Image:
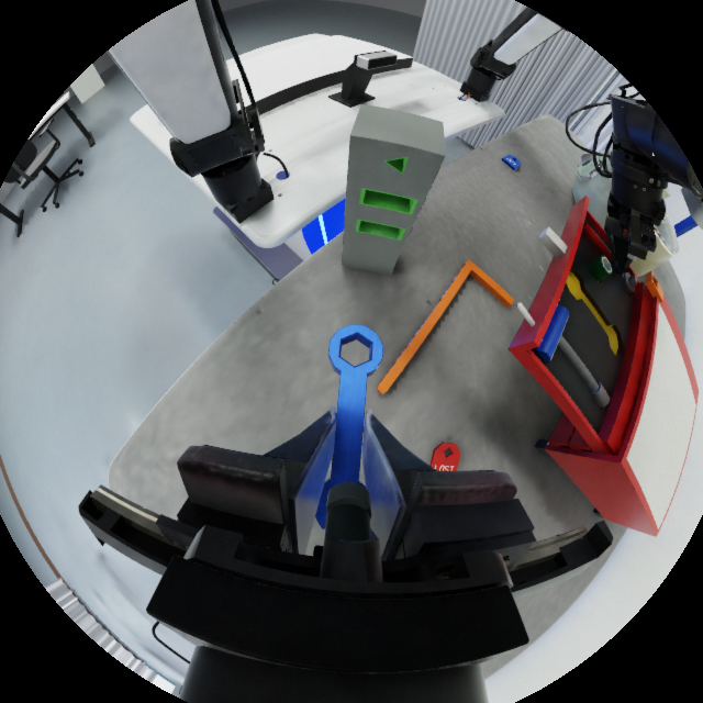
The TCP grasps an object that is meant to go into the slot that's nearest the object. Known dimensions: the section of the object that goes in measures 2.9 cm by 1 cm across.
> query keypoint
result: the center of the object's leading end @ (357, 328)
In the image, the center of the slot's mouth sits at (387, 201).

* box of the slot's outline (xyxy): [363, 189, 414, 213]
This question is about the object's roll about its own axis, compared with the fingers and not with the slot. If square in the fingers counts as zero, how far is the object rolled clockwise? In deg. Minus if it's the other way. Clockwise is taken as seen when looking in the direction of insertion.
+1
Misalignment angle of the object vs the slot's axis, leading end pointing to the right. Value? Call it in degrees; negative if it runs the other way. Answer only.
-5
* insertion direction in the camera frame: [0.17, -0.97, 0.17]
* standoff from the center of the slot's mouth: 97 mm
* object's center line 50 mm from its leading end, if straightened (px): (342, 416)
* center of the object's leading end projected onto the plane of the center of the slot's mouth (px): (379, 200)
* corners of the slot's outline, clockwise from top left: (365, 189), (414, 200), (408, 213), (363, 203)
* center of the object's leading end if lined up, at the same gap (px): (367, 330)
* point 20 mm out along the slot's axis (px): (384, 222)
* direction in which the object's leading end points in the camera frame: [0.09, -0.94, 0.33]
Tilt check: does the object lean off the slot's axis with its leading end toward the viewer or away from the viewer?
away
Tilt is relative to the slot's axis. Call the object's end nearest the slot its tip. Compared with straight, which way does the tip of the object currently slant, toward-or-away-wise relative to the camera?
Away from the camera
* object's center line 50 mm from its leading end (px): (349, 417)
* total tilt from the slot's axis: 10°
